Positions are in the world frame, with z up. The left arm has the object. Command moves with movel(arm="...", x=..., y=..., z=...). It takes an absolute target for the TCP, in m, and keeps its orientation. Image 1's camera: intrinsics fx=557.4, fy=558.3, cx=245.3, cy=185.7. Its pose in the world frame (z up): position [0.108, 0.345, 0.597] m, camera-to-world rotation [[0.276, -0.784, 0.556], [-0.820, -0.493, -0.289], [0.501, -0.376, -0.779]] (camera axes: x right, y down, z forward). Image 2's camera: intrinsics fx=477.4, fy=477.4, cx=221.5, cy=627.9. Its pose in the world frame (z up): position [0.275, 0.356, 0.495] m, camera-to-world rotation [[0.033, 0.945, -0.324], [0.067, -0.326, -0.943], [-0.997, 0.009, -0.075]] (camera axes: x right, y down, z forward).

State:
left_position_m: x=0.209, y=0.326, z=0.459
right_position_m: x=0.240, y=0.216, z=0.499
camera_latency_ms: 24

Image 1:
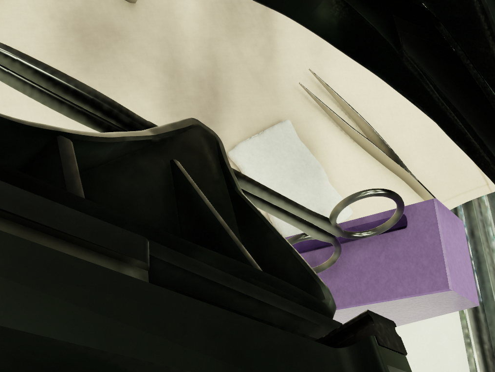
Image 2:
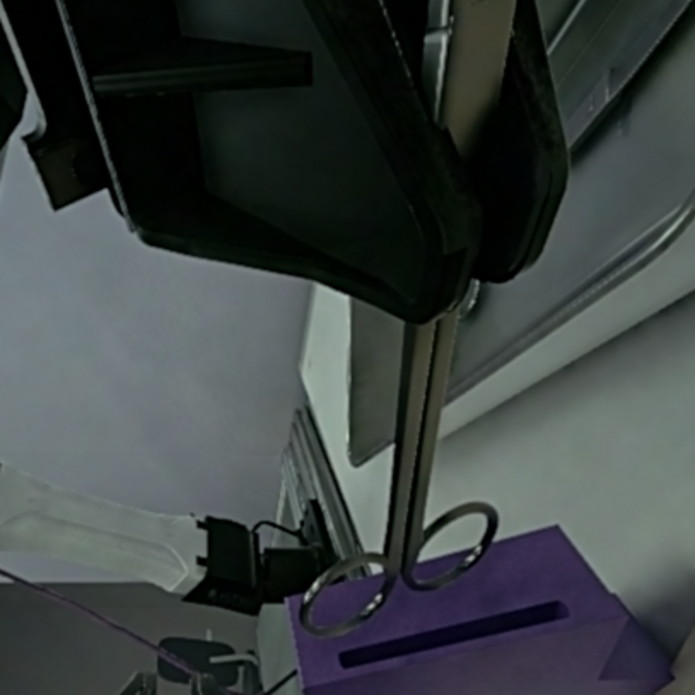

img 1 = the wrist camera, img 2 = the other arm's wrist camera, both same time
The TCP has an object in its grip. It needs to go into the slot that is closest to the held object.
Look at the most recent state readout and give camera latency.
24 ms
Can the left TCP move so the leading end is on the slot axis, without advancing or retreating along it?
movel(arm="left", x=0.216, y=0.333, z=0.448)
